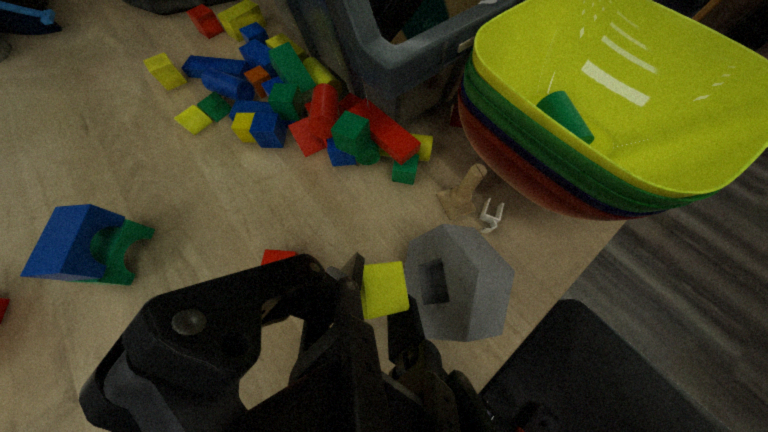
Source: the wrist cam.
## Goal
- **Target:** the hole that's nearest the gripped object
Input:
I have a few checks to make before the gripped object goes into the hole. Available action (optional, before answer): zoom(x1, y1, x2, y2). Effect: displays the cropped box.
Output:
zoom(320, 220, 460, 360)
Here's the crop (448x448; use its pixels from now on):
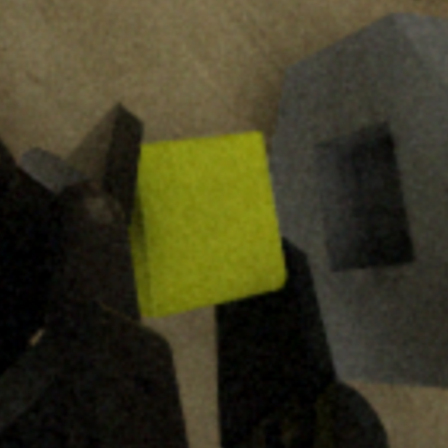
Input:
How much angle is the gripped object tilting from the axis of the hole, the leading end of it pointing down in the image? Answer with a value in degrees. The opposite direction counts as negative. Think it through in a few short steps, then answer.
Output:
Leading end at (238, 211)
20 mm back along its center line: (154, 225)
If it were straight, that would be at (153, 214)
The difference has a component of 11.2 px down in the image
At about 5.22 px/mm, that's 11.2 / 5.22 = 2.1 mm
Its rear end leans asin(2.1 / 20) = 6° that way, so its leading end points up in the image
=> -6
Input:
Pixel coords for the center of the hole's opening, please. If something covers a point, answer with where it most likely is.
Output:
(358, 198)
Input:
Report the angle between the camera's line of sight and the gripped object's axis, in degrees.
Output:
59°
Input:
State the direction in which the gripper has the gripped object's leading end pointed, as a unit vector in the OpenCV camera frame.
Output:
[0.87, 0.01, 0.49]
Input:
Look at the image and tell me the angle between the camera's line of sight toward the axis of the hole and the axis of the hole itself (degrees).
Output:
50°
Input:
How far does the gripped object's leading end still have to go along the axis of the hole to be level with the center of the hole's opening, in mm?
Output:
33.2 mm
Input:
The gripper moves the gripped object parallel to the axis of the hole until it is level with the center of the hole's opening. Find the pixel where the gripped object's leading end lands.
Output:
(359, 207)
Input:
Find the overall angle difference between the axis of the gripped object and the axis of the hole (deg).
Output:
6°
